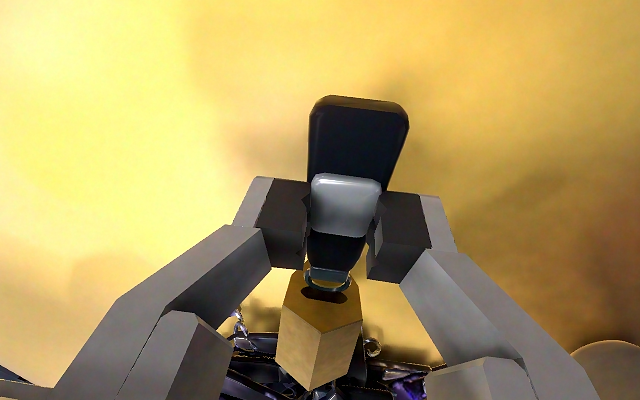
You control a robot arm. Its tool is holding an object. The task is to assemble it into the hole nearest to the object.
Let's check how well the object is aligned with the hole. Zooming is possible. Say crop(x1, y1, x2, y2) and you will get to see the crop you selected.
crop(240, 150, 440, 350)
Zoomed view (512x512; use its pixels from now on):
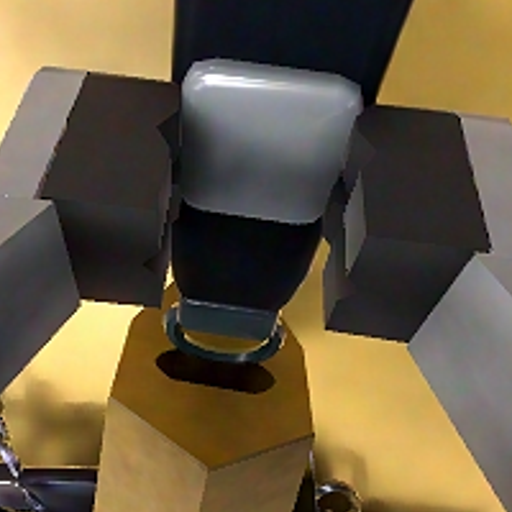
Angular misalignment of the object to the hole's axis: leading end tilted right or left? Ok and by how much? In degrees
0°
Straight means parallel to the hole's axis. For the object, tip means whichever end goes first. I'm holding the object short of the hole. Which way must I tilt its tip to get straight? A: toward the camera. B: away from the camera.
A
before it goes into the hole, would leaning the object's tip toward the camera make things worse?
no
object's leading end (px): (218, 358)
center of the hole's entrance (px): (215, 370)
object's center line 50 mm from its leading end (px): (249, 199)
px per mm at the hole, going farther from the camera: 3.9
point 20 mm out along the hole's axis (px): (233, 281)
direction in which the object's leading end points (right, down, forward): [-0.06, 0.68, 0.73]
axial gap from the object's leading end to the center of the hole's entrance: 2.7 mm
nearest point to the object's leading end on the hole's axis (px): (217, 359)
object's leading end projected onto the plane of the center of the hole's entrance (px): (215, 369)
